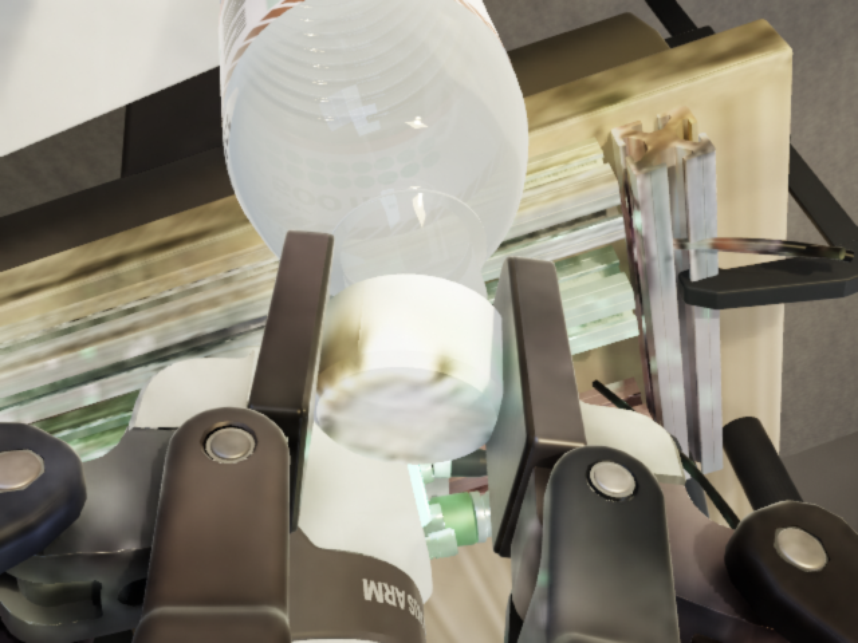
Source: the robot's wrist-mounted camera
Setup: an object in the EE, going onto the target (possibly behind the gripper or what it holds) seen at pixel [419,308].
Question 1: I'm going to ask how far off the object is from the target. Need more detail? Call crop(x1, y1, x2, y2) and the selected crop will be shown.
crop(170, 60, 640, 530)
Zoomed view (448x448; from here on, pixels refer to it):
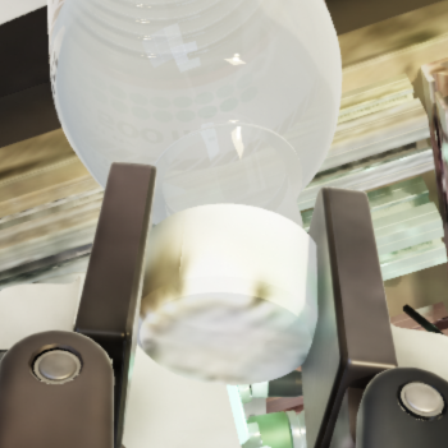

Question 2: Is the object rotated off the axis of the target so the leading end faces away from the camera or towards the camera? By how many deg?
3° towards

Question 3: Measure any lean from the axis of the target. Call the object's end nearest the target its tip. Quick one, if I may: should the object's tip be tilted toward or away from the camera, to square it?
Away

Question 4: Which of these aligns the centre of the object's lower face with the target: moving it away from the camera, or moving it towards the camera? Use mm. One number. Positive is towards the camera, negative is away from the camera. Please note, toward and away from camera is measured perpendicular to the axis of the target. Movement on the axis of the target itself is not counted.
-16.2

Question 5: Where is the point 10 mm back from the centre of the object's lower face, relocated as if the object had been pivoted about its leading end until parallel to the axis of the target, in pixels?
(242, 314)

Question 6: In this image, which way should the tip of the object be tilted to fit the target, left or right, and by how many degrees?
Left, 13 degrees

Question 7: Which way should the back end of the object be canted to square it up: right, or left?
It should be canted right.

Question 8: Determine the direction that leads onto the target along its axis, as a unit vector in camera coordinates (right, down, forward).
[-0.18, -0.71, 0.68]

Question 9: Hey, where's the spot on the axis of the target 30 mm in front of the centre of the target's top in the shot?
(271, 370)

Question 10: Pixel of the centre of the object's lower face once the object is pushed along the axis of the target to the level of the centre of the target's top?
(210, 174)

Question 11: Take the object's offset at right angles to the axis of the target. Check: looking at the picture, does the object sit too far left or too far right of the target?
Too far left

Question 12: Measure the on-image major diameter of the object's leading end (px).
180

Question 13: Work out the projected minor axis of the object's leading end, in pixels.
110

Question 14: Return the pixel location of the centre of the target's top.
(238, 236)

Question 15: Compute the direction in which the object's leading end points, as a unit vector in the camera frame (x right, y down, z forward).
[0.04, -0.78, 0.62]

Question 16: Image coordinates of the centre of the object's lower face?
(230, 263)

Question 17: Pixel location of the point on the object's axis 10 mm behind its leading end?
(227, 318)

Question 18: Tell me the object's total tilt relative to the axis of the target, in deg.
14
